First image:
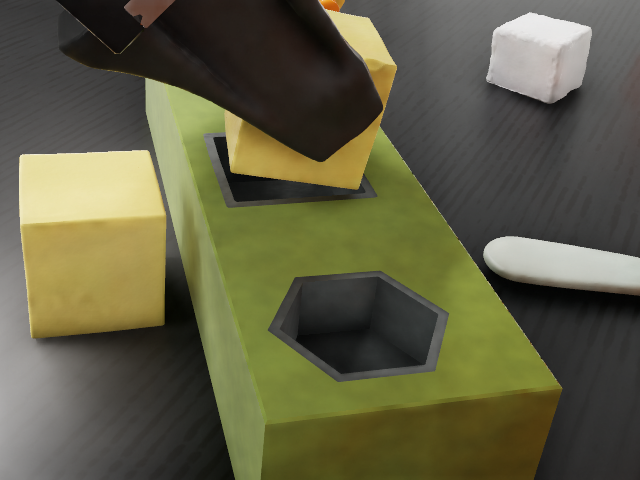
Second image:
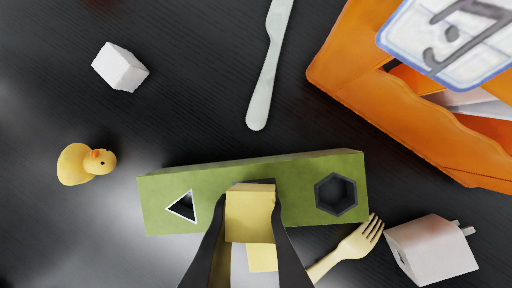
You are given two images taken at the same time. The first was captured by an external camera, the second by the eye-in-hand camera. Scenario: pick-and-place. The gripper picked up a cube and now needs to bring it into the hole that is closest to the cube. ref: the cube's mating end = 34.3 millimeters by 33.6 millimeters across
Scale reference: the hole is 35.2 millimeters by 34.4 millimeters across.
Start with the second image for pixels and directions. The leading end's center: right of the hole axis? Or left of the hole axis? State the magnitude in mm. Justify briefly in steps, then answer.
Leading end at x=256, y=203, hole at x=256, y=201
Gap along the axis ≈ 4.1 mm
Pushed straight in, it lands at x=256, y=201
Its miss has a component of 0.1 px right
Scale that way ≈ 1.13 px/mm
Offset = 0.1 / 1.13 = 0.1 mm
=> Right, 0.1 mm
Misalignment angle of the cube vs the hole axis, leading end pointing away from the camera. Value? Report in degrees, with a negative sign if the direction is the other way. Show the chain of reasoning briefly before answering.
Leading end at x=256, y=203
30 mm back along its center line: x=251, y=214
If it were straight, that would be at x=251, y=221
The difference has a component of 6.1 px towards the camera
At about 1.4 px/mm, that's 6.1 / 1.4 = 4.4 mm
Its rear end leans asin(4.4 / 30) = 8° that way, so its leading end points away from the camera
=> 8
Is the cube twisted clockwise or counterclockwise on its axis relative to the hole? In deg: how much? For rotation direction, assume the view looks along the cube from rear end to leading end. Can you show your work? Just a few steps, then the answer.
Across its leading end, its midline runs from x=236, y=202 to x=275, y=203
Matched to the hole, that would run from x=236, y=204 to x=275, y=201
So it's rolled about 7° clockwise
=> Clockwise, 7°
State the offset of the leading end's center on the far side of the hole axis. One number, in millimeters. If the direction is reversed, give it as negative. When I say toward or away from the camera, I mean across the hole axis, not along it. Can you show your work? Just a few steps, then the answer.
The second image: leading end at x=256, y=203, hole at x=256, y=201
The first image: leading end at x=288, y=151, hole at x=286, y=164
Let g be the gap along the axis, d the offset away from the second image's camera, and s the offset to the right in the second image
s ≈ 0.1 mm
In the second image it looks 1.4 mm out along the axis: 0.4 g + 0.92 d = 1.4
In the first image it looks 3.5 mm out along the axis: 0.88 g + 0.04 d - 0.47 s = 3.5
Solving: g = 4.0 mm, d = -0.2 mm
=> -0.2
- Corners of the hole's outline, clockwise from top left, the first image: x=211, y=136, x=330, y=132, x=367, y=194, x=234, y=201
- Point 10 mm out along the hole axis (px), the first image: x=288, y=130
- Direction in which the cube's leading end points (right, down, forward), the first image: [-0.24, 0.83, 0.51]
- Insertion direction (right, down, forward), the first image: [-0.09, 0.84, 0.54]
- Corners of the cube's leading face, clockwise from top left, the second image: x=236, y=182, x=275, y=184, x=275, y=224, x=236, y=221
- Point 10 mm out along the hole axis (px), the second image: x=255, y=206
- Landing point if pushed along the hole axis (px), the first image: x=287, y=164
